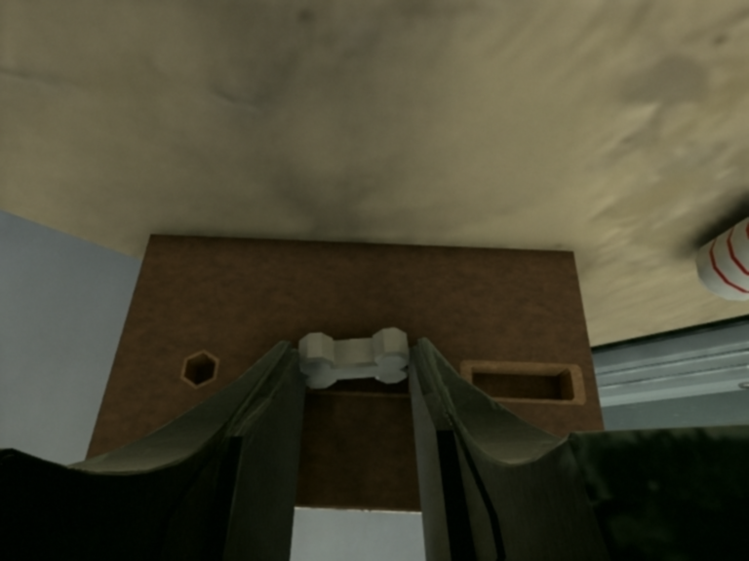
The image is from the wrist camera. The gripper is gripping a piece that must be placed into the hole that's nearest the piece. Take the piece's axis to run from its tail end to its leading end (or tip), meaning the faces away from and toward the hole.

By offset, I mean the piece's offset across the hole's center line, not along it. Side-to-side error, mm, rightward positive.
-1.7 mm
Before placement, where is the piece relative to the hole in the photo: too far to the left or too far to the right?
It's too far to the left.
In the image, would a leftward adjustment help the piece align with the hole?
No
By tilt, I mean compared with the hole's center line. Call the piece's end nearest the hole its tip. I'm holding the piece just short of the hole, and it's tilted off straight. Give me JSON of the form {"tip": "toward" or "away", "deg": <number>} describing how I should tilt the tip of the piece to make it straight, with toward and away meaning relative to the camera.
{"tip": "away", "deg": 15}
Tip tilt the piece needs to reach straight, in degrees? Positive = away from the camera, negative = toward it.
+15°
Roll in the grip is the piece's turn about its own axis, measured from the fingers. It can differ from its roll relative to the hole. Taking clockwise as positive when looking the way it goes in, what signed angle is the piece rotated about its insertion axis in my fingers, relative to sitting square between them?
-2°
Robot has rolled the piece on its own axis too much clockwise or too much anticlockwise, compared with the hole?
anticlockwise
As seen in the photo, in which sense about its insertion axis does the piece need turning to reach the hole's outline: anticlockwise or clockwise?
clockwise
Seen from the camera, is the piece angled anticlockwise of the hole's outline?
Yes
